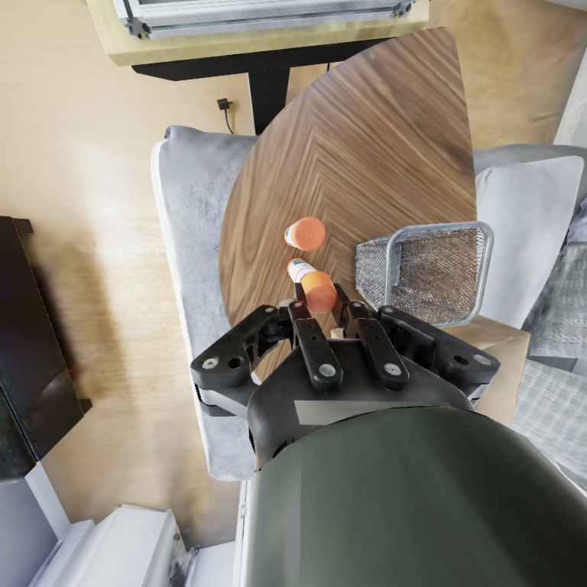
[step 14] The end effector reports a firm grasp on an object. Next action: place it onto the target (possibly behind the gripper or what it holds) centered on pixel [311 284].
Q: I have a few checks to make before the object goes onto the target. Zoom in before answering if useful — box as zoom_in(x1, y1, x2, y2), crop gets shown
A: zoom_in(260, 220, 360, 320)
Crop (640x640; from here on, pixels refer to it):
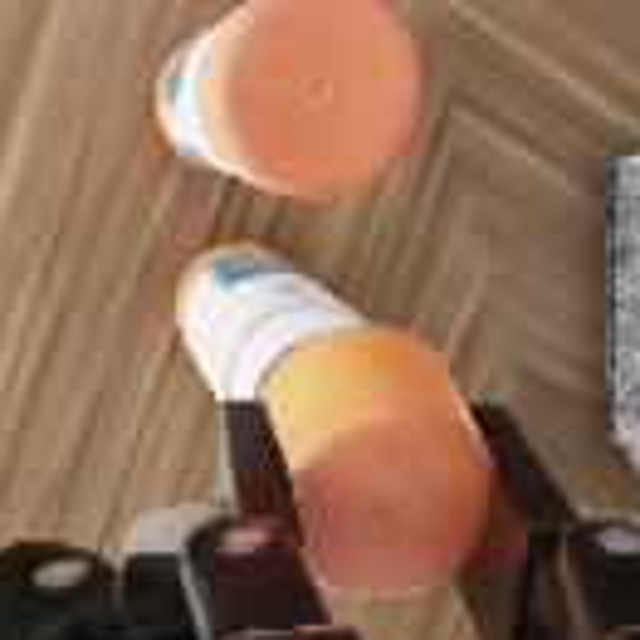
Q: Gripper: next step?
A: Swing the object's tail end 3° to the right and 14° toward the top of the picture, pivoting on its leading end. Move the object 2.2 mm to the left and 0.8 mm toward the bottom of the picture. Then guide it straight on.
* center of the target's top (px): (331, 413)
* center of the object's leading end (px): (356, 416)
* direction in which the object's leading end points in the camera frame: [-0.06, -0.49, 0.87]
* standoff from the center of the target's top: 5.7 mm
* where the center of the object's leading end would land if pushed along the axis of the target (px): (347, 407)
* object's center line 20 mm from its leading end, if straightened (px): (394, 454)
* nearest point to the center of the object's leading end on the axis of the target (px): (340, 422)
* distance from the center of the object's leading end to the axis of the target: 2.4 mm
